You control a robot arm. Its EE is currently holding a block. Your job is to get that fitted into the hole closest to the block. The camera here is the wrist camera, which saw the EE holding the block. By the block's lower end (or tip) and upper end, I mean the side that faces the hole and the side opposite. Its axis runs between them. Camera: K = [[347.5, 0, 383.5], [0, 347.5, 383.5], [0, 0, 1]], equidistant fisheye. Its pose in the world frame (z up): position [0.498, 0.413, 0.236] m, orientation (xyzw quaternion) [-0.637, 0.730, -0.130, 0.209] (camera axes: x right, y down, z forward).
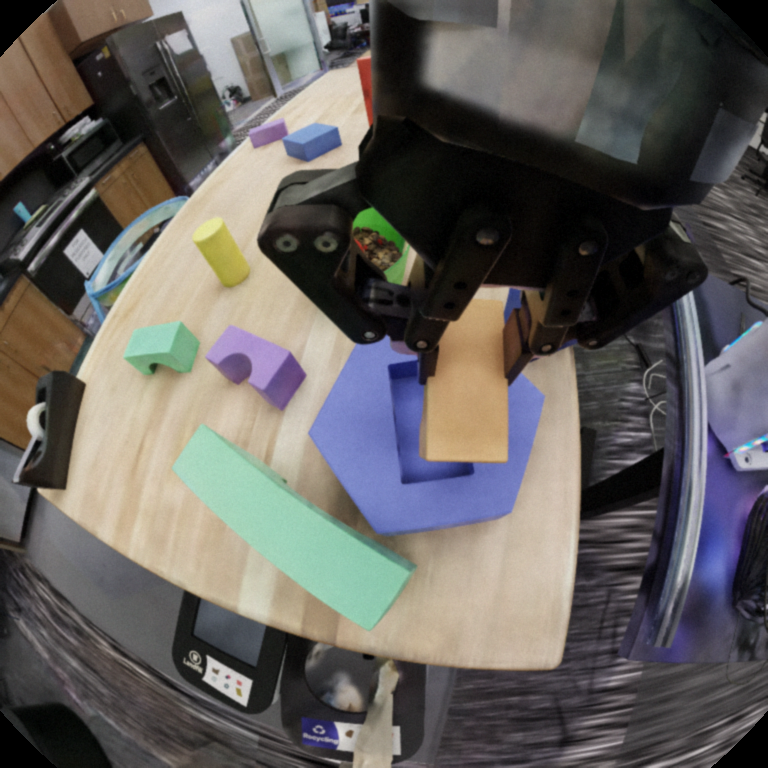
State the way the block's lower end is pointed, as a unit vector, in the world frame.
[0.34, 0.07, -0.94]
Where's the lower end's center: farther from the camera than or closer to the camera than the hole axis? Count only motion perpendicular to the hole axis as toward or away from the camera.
farther
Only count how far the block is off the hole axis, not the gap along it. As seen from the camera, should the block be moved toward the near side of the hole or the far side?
near
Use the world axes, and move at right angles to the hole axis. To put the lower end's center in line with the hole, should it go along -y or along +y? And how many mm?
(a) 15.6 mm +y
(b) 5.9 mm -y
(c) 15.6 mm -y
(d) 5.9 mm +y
a
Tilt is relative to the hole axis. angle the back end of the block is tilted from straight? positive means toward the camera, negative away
+19°
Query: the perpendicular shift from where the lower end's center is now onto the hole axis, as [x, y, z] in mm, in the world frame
[-2.9, 15.6, 0.0]
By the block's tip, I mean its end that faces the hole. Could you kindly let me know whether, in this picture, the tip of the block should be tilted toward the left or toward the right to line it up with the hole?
The tip should be tilted toward the right.
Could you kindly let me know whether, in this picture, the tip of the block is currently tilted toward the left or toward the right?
The tip is tilted toward the left.
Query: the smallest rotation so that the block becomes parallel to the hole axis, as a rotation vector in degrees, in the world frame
[-4, 20, 0]
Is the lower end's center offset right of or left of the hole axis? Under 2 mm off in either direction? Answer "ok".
right
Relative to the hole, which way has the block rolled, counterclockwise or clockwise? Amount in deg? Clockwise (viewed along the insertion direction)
9° clockwise
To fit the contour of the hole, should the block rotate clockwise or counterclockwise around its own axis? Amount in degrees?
9° counterclockwise
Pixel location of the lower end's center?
[453, 389]
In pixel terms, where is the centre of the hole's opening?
[428, 415]
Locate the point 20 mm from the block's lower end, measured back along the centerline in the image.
[460, 384]
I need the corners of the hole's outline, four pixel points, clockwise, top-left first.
[386, 364], [449, 354], [474, 474], [401, 485]
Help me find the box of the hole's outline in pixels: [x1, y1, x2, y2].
[386, 354, 474, 485]
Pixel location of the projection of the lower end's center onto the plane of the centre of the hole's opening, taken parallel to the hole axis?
[451, 407]
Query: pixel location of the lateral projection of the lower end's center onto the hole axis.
[426, 398]
